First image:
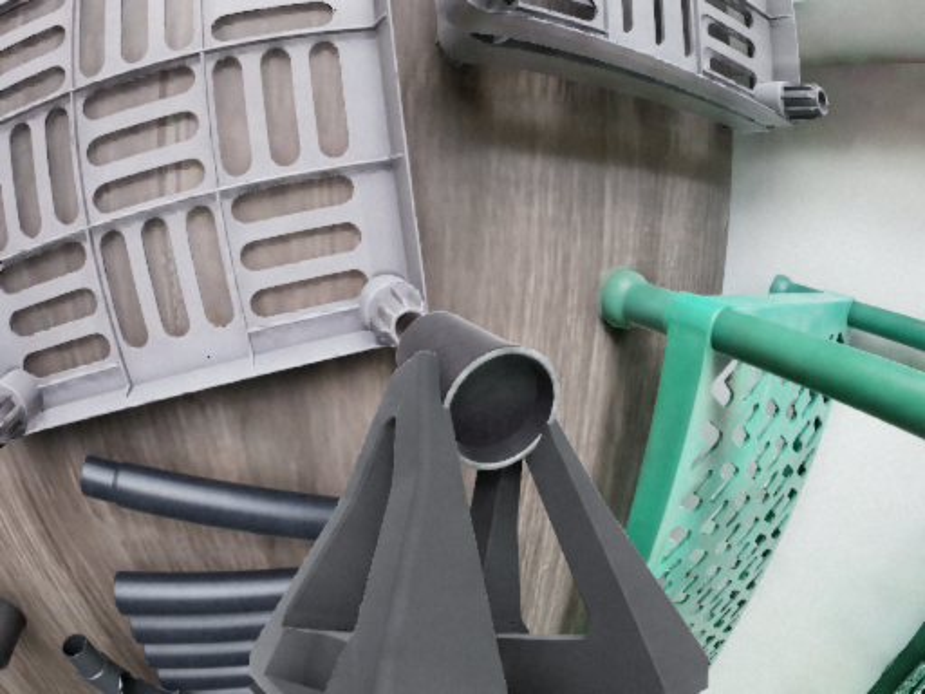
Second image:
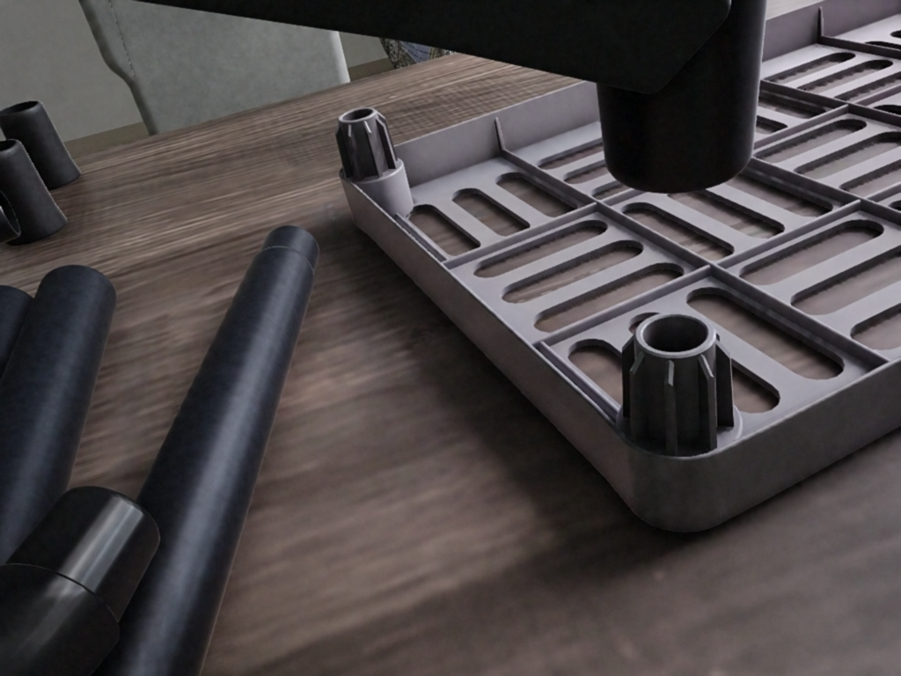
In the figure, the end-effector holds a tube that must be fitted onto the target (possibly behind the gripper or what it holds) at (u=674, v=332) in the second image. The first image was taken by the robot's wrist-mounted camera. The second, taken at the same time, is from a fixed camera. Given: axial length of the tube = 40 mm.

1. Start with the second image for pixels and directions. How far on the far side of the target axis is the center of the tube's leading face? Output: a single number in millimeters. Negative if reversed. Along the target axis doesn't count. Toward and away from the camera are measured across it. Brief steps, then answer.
The second image: leading end at (677, 162), target at (674, 332)
The first image: leading end at (434, 350), target at (411, 327)
Let g be the gap along the axis, d the offset away from the second image's camera, and s the offset to the right in the second image
s ≈ 0.8 mm
In the second image it looks 27.3 mm out along the axis: 0.81 g + 0.58 d = 27.3
In the first image it looks 8.8 mm out along the axis: 0.36 g - 0.89 d - 0.27 s = 8.8
Solving: g = 31.8 mm, d = 2.7 mm
Final answer: 2.7
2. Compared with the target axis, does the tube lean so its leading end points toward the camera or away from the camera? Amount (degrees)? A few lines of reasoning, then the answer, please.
Leading end at (677, 162)
10 mm back along its center line: (676, 102)
If it were straight, that would be at (676, 101)
The difference has a component of 1.2 px toward the camera
At about 2.28 px/mm, that's 1.2 / 2.28 = 0.5 mm
Its rear end leans asin(0.5 / 10) = 3° that way, so its leading end points away from the camera
Final answer: away, 3 degrees
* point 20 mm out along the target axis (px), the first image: (428, 344)
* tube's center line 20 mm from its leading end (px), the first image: (464, 376)
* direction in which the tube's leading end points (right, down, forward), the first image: [-0.41, -0.31, 0.86]
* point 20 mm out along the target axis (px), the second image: (673, 234)
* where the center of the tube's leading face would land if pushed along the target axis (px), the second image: (679, 324)
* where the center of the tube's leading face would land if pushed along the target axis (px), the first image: (405, 322)
